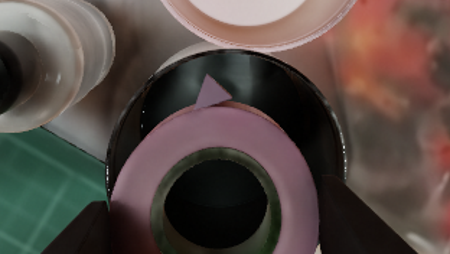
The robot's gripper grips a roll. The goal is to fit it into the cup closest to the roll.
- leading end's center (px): (215, 194)
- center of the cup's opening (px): (228, 170)
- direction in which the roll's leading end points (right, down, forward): [-0.07, 0.16, 0.98]
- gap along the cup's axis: 21.2 mm
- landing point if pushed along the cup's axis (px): (214, 165)

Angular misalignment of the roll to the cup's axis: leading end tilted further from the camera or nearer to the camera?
further

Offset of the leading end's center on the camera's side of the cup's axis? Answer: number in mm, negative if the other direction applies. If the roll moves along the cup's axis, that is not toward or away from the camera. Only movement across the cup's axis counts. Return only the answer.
1.7

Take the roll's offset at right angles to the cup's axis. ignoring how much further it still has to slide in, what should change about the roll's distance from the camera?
make it farther

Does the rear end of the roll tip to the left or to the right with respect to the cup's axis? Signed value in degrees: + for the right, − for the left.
-1

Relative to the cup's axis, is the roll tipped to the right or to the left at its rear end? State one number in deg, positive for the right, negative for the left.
-1

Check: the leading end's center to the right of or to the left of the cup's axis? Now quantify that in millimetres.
left, 3.7 mm

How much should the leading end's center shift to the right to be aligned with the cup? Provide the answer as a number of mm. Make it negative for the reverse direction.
3.7
